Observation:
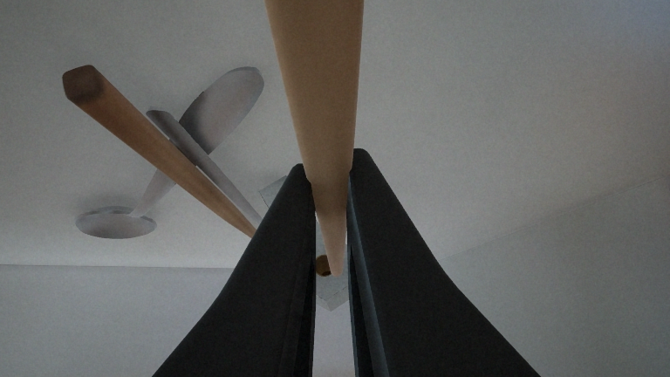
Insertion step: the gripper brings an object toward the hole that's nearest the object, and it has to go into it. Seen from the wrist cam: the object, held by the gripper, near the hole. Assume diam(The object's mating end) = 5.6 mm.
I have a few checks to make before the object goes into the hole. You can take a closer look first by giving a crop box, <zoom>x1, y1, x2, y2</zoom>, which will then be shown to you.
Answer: <zoom>290, 230, 390, 330</zoom>
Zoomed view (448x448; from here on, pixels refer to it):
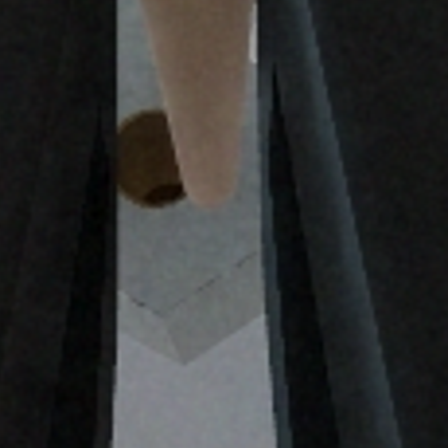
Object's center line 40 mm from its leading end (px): (202, 75)
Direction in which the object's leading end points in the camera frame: [0.02, 0.35, 0.94]
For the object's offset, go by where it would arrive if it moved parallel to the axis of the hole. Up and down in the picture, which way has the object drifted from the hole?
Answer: Down
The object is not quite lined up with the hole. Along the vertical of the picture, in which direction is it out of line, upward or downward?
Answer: Downward
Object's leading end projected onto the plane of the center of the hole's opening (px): (214, 210)
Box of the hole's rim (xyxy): [111, 113, 199, 203]
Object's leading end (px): (210, 182)
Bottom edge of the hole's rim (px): (155, 204)
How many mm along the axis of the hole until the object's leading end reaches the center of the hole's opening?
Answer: Hard to tell when looking along the axis: about 11 to 30 mm. A look from the side would help.
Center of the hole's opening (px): (155, 157)
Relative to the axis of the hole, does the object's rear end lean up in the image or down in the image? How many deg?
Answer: 0°
